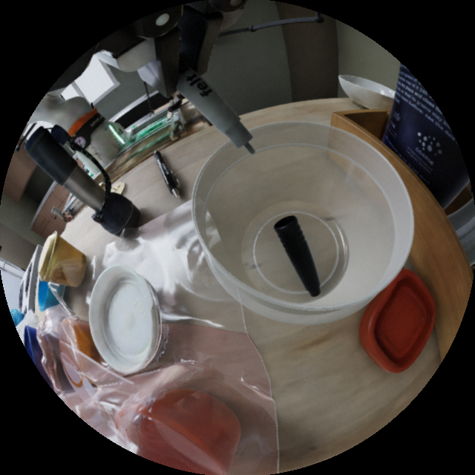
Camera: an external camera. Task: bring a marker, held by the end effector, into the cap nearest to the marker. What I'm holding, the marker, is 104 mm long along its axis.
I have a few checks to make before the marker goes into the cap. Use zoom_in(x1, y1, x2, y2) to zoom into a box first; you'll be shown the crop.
zoom_in(160, 60, 340, 240)
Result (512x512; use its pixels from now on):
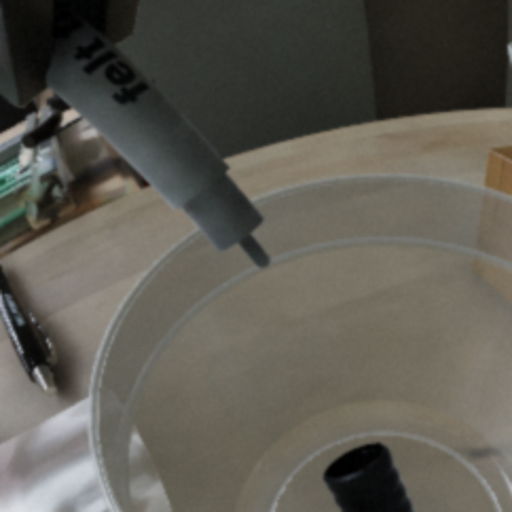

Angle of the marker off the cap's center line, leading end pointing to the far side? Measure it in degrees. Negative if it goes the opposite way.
22

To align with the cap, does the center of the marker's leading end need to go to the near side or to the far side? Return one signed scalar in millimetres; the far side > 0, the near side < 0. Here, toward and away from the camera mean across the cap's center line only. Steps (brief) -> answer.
Leading end at [267, 266], cap at [354, 460]
Gap along the axis ≈ 35.1 mm
Pushed straight in, it lands at [365, 446]
Its miss has a component of 7.9 px to the far side
Scale that way ≈ 1.84 px/mm
Offset = 7.9 / 1.84 = 4.3 mm
Final answer: -4.3
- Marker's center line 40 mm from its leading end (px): [103, 86]
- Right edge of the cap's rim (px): [382, 446]
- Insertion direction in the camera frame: [0.51, 0.82, 0.27]
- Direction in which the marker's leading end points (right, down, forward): [0.62, 0.56, 0.55]
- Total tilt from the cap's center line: 23°
